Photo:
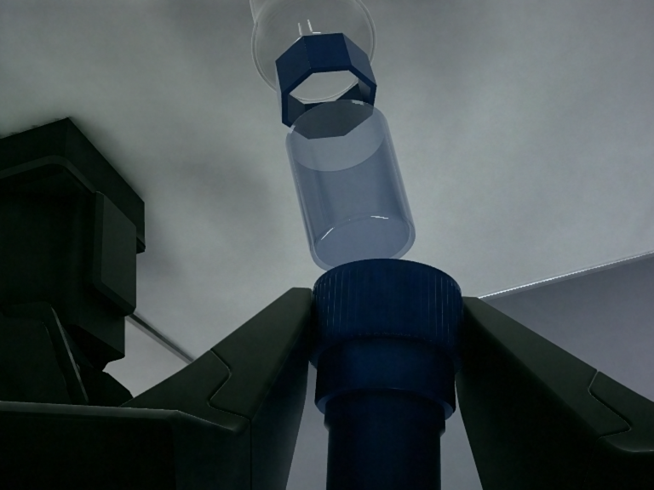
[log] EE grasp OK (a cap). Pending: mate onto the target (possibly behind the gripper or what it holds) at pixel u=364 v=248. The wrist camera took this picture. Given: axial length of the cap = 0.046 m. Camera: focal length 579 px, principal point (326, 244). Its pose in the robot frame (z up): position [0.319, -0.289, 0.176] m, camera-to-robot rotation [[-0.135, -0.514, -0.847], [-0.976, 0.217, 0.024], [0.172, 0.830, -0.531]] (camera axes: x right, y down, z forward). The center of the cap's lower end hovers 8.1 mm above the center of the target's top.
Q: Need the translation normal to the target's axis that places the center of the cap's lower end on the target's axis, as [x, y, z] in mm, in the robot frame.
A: [5.1, 2.1, 0.0]

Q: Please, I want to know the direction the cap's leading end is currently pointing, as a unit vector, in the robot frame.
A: [-0.03, -0.24, -0.97]

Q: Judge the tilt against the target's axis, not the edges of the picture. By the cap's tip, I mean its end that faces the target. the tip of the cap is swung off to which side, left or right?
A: right

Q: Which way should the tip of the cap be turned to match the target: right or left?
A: Left

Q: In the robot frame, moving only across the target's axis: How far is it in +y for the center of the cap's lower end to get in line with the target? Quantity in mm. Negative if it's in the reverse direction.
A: 2.1

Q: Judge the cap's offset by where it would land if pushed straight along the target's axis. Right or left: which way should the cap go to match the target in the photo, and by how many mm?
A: Left, 1.8 mm

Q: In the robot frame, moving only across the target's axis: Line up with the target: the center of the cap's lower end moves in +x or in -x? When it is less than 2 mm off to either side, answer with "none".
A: +x

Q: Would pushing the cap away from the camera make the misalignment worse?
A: Yes

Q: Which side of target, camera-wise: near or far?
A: Far.
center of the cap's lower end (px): (386, 295)
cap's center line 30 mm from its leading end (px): (383, 459)
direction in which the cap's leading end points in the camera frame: [0.07, -0.84, 0.53]
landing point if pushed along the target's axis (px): (376, 259)
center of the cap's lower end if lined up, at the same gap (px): (373, 285)
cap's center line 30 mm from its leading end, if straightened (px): (427, 457)
